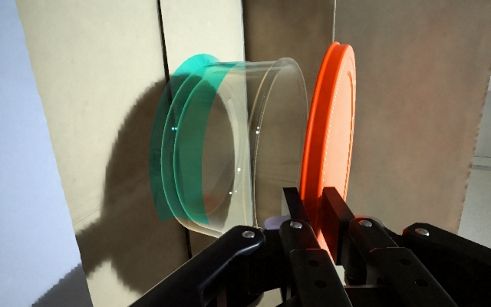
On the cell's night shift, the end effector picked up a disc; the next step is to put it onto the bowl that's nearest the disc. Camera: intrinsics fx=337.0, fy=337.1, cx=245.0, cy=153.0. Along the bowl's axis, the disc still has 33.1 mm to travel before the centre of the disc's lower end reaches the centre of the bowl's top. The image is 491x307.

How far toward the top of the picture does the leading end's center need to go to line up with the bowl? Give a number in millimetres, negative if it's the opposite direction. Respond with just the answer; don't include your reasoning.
2

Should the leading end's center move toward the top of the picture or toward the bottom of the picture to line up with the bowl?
up

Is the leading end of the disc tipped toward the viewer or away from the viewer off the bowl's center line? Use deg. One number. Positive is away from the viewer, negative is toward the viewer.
0

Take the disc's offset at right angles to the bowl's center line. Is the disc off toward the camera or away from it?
toward

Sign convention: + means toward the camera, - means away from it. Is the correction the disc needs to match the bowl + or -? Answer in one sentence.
The correction is -.

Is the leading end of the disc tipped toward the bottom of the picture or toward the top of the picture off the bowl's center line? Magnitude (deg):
0°
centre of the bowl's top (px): (287, 157)
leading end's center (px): (326, 164)
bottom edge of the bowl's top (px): (276, 252)
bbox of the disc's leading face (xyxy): [297, 42, 344, 286]
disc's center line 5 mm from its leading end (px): (333, 165)
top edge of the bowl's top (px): (297, 62)
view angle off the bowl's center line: 75°
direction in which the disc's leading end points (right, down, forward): [-0.92, -0.11, 0.37]
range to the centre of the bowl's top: 26.4 cm
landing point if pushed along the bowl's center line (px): (280, 159)
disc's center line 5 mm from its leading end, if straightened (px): (334, 165)
